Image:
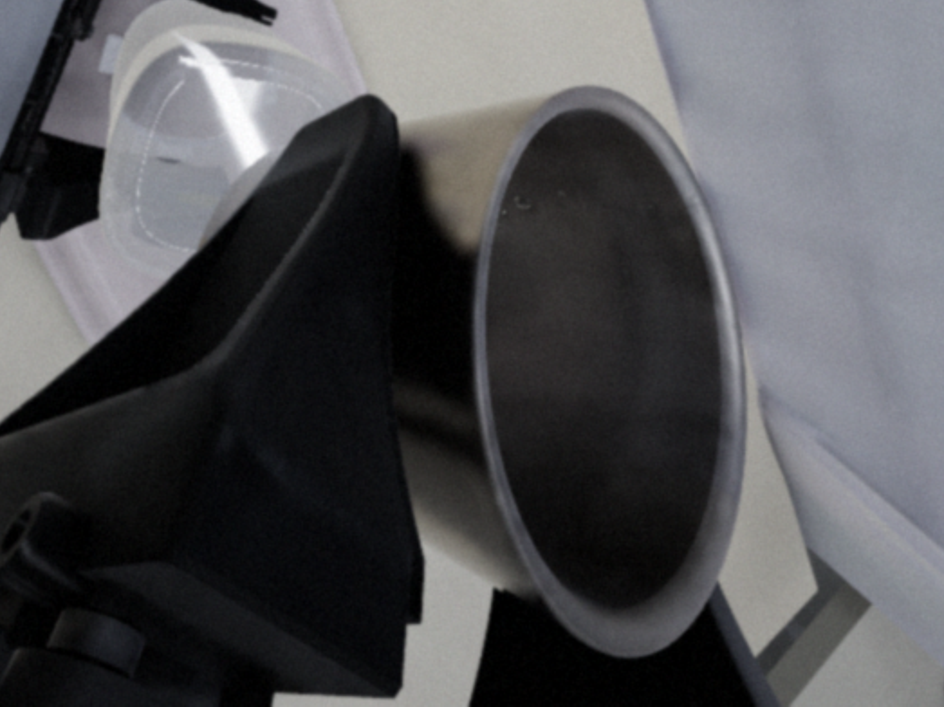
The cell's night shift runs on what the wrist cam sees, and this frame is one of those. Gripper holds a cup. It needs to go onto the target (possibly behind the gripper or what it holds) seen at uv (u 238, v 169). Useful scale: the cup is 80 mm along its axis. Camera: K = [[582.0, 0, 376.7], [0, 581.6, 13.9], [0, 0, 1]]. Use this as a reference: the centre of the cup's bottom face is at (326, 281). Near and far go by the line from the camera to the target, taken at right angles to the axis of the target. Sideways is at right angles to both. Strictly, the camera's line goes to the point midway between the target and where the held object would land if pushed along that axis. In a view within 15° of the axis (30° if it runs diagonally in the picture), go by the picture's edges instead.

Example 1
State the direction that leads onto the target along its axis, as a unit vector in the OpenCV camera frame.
[-0.35, -0.06, 0.93]
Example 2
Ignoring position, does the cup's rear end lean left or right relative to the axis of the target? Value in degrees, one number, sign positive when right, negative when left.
26
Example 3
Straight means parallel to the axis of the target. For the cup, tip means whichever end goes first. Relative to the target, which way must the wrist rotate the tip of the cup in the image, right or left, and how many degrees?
Right, 26 degrees
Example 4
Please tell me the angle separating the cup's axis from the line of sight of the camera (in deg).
35°
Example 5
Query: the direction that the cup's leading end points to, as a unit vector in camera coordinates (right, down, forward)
[-0.63, 0.26, 0.73]
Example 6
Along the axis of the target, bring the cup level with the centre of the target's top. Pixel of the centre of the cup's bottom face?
(306, 245)
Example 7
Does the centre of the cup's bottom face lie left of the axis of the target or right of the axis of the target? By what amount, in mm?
right, 6.8 mm
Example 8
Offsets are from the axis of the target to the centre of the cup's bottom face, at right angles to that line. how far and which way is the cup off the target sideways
6.8 mm right
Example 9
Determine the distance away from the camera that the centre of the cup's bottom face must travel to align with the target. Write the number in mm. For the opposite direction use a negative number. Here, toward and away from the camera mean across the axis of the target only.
-29.1
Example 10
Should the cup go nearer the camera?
Yes
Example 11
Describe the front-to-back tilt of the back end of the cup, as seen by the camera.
Leaning toward the camera
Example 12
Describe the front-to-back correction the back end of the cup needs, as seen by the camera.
Leaning away from the camera
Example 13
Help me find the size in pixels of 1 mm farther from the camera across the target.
3.6
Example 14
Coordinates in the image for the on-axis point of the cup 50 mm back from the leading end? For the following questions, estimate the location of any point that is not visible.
(481, 302)
